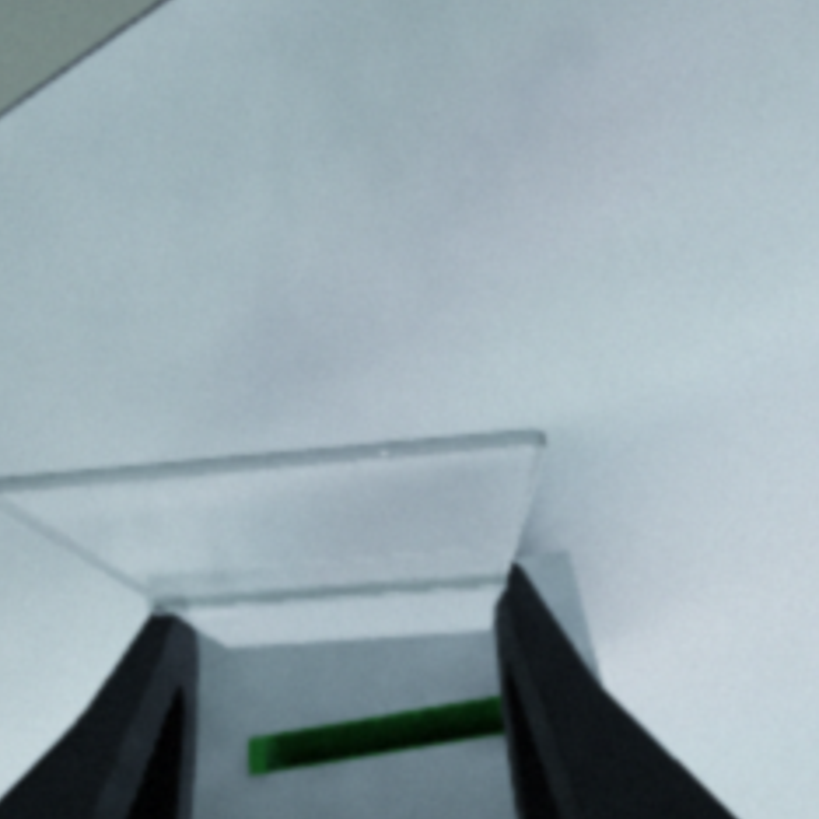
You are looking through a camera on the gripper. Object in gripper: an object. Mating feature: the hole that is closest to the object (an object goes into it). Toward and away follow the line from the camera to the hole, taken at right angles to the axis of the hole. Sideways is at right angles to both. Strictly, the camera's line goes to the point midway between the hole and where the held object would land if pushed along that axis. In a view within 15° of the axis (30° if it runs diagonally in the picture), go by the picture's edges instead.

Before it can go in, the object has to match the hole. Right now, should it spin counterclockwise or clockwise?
counterclockwise

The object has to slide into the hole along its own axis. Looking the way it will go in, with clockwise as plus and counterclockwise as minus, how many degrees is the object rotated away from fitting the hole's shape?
+5°

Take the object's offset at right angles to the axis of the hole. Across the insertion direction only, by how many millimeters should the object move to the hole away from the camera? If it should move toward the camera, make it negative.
-10.9 mm

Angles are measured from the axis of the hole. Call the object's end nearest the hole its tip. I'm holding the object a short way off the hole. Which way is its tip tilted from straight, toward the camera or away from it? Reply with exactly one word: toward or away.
away
